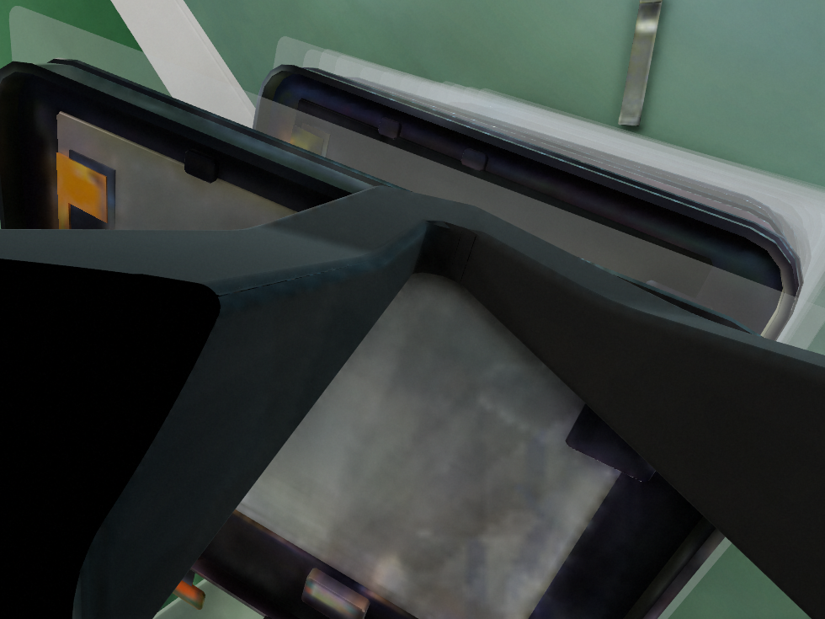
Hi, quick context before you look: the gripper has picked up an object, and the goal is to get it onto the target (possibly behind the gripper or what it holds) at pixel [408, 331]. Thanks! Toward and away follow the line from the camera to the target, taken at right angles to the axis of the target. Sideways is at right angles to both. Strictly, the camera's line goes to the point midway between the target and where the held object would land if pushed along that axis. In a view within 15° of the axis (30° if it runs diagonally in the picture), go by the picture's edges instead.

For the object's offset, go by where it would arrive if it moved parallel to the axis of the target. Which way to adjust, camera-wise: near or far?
Near.
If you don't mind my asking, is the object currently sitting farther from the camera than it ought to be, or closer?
farther
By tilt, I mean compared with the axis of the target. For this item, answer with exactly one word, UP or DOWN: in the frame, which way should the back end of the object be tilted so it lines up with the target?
UP
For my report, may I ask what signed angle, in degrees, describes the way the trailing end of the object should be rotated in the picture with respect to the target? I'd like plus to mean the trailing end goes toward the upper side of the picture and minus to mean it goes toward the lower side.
+14°
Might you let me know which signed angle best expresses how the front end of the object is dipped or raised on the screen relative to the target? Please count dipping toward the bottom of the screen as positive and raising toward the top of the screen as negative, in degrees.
-14°
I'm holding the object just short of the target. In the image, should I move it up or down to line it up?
up
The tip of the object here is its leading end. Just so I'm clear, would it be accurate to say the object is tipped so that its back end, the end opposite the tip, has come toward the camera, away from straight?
Yes
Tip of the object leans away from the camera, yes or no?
Yes
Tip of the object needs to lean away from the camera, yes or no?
No
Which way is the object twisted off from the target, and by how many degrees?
Clockwise, 2°
